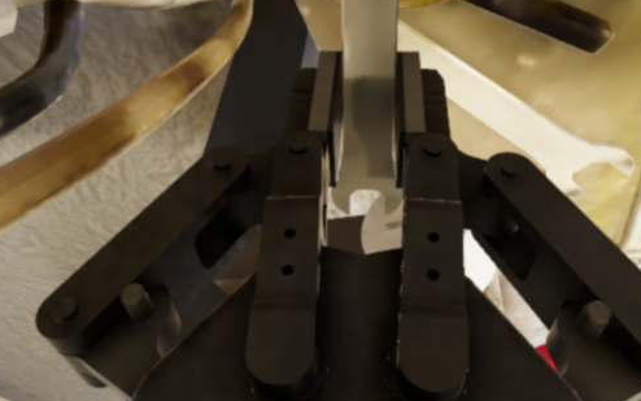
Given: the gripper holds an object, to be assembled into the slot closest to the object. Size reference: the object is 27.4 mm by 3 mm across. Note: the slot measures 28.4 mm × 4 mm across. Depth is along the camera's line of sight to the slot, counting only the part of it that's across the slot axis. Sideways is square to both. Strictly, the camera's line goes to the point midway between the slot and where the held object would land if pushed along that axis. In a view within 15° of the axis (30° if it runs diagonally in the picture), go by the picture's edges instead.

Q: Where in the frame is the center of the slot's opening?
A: (413, 220)
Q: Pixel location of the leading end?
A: (367, 213)
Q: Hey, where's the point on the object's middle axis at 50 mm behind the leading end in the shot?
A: (368, 116)
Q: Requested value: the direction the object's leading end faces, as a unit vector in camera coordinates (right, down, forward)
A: [0.03, 0.66, 0.75]
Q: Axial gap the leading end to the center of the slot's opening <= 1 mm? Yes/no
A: no
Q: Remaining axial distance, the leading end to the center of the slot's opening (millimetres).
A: 36 mm
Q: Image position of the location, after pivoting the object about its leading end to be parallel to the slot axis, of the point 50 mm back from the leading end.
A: (299, 132)
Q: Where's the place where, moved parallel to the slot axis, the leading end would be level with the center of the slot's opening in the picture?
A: (405, 257)
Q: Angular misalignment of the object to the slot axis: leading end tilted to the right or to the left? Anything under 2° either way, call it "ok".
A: left
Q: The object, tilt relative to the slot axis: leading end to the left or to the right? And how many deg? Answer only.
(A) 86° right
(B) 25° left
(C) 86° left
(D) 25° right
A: B
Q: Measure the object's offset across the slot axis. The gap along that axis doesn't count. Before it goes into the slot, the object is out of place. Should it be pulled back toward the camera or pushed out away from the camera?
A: Pushed out
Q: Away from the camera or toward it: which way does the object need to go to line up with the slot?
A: away
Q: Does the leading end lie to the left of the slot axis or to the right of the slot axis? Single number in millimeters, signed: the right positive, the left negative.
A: -13
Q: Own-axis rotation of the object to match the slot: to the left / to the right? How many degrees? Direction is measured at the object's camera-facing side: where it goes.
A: left, 2°
